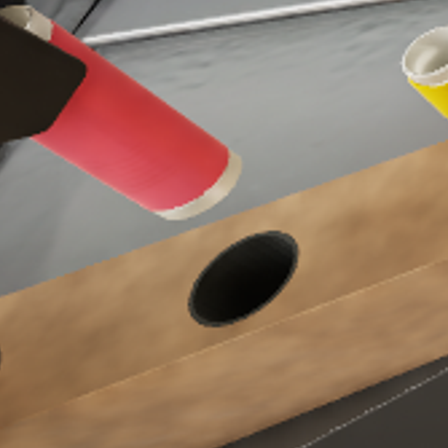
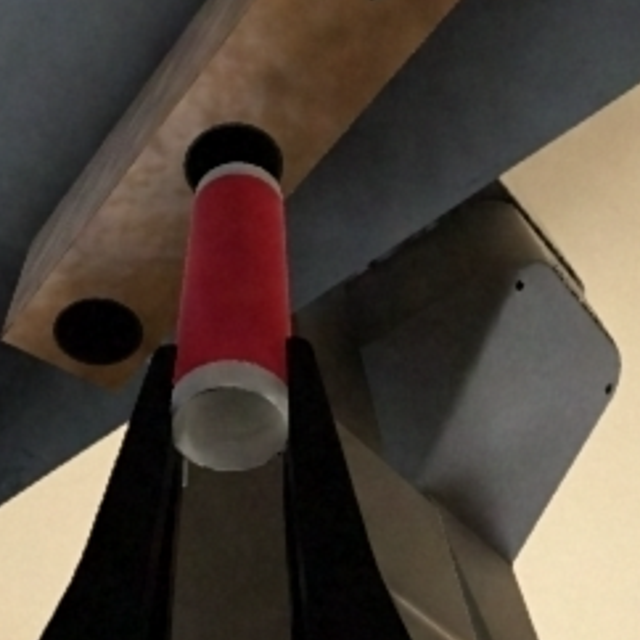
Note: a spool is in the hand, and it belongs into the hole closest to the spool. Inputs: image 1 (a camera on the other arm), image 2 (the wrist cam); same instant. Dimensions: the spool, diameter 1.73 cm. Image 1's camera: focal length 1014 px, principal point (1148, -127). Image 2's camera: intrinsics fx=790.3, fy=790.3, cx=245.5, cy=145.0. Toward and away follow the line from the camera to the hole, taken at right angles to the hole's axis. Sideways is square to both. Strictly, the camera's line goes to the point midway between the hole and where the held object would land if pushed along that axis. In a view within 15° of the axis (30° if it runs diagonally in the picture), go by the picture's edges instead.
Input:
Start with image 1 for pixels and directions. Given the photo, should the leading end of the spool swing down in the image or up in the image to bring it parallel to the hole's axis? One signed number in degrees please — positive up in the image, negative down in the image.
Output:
+1
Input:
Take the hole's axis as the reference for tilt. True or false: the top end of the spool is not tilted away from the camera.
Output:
False
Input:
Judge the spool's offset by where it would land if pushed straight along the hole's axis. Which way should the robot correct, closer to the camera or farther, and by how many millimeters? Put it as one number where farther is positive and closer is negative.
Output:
+1.1 mm
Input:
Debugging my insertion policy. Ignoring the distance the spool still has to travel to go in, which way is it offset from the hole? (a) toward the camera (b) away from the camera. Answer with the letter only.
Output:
a
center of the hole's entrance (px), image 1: (244, 277)
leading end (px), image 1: (201, 186)
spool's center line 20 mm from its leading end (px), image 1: (134, 141)
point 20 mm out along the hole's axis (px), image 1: (186, 243)
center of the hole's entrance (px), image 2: (233, 166)
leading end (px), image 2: (238, 198)
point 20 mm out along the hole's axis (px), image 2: (236, 213)
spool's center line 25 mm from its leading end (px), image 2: (235, 278)
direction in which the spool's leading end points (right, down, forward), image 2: [0.01, -0.48, 0.88]
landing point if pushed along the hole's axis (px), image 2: (233, 127)
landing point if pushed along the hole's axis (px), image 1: (286, 241)
